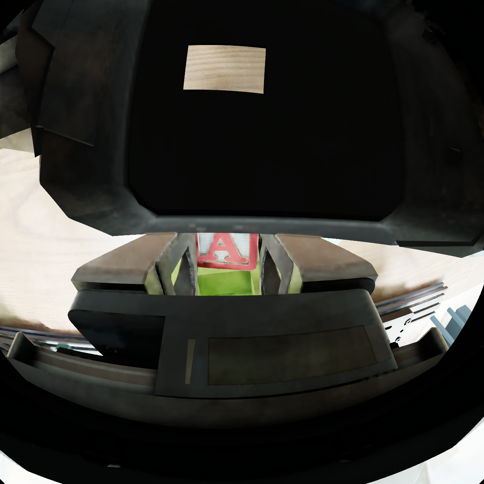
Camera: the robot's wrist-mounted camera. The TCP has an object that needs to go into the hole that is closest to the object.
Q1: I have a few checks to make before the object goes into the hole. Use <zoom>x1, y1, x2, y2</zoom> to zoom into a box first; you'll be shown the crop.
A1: <zoom>190, 190, 370, 370</zoom>
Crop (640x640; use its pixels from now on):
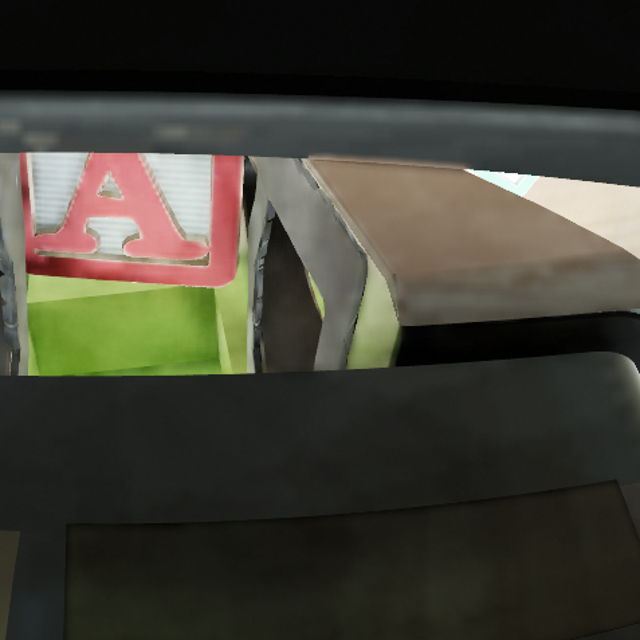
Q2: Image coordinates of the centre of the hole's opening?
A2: [120, 357]
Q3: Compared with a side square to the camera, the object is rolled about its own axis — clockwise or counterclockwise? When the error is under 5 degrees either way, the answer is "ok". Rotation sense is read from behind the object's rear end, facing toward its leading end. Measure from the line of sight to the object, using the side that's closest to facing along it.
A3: Clockwise
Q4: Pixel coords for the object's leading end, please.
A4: [138, 222]
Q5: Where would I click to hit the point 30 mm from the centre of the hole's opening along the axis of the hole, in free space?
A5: [95, 196]
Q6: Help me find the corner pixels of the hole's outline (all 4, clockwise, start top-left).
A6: [22, 303], [214, 282], [242, 422], [7, 446]
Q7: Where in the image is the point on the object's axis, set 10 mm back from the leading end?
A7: [137, 161]
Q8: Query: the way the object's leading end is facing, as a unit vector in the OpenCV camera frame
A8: [-0.01, 0.87, 0.49]
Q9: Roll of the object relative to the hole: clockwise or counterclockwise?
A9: Clockwise
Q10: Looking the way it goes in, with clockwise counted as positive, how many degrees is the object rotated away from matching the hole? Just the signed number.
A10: +10
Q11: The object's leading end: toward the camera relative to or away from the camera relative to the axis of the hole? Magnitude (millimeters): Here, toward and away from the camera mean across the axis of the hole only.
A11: Away, 1 mm
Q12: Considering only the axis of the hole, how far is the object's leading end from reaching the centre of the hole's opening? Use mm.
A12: 24 mm
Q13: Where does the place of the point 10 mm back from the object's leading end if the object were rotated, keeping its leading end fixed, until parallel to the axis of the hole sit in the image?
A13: [130, 162]
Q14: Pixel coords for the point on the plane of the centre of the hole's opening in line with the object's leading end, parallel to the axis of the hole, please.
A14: [154, 347]
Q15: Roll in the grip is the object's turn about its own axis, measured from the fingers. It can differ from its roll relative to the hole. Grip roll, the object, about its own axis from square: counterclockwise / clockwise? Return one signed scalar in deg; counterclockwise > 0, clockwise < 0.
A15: -8
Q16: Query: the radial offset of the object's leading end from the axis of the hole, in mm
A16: 6 mm
